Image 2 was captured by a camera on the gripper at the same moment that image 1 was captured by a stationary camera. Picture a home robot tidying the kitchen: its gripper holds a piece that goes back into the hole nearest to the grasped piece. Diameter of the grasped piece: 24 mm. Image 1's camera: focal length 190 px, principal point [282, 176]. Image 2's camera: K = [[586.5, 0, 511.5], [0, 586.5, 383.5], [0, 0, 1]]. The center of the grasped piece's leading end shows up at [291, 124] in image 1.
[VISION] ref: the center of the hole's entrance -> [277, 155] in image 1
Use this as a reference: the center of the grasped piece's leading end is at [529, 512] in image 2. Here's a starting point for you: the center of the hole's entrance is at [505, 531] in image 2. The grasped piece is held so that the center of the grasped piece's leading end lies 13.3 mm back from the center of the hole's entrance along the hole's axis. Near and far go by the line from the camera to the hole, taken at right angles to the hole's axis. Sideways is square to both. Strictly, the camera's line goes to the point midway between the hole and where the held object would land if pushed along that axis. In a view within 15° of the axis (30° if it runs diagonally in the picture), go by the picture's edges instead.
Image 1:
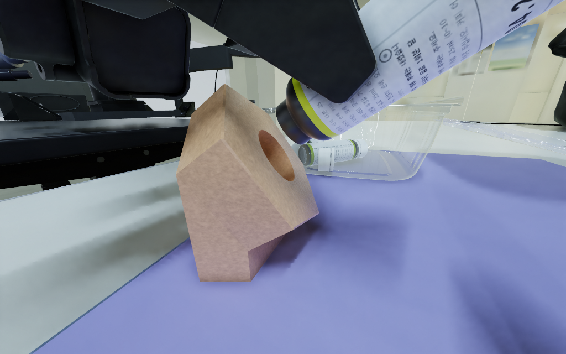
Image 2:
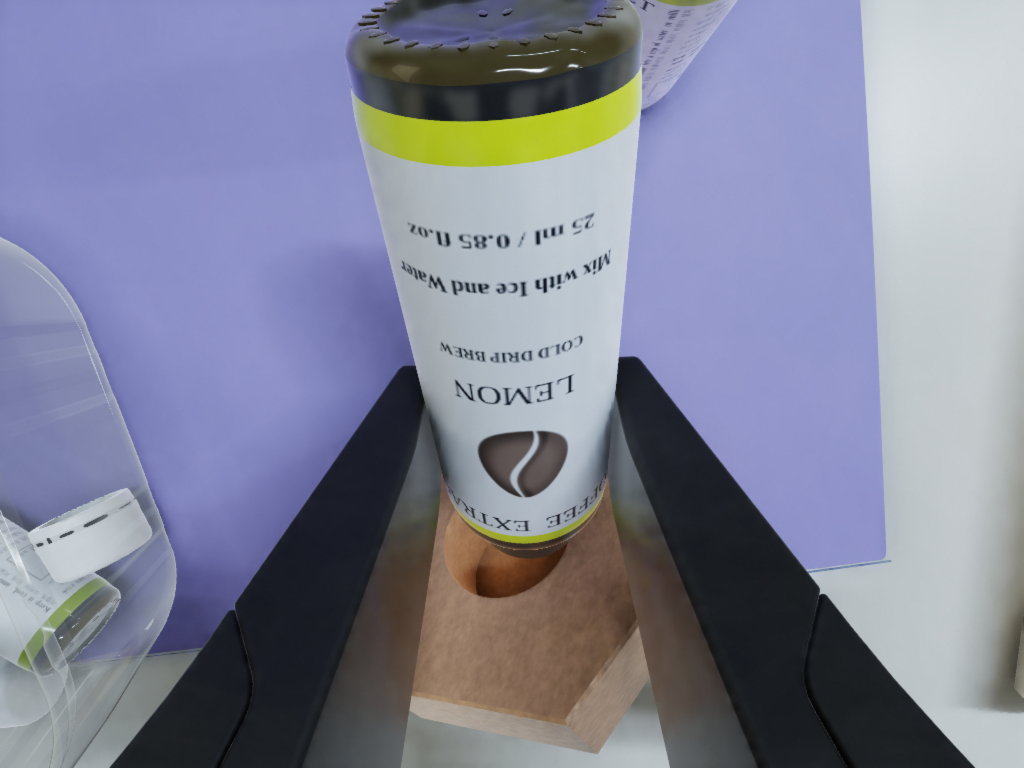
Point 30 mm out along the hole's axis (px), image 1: [342, 113]
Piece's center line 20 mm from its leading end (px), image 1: [341, 87]
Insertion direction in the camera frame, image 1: [-0.81, 0.48, 0.34]
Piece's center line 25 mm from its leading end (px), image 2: [521, 407]
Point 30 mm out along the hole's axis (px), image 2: [439, 436]
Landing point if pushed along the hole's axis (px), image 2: [552, 550]
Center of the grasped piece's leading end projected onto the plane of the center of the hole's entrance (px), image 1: [263, 144]
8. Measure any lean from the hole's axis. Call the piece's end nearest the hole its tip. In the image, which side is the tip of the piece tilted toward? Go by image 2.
Left
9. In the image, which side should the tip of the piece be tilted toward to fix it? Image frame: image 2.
Right
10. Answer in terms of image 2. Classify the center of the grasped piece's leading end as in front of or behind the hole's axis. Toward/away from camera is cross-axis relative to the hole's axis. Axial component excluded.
In front
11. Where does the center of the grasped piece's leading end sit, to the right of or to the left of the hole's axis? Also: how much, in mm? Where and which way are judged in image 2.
Right, 5.1 mm
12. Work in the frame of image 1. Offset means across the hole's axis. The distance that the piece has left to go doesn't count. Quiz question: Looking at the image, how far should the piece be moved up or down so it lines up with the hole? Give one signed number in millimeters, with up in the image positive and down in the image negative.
-6.7 mm
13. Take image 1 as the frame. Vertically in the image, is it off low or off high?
High
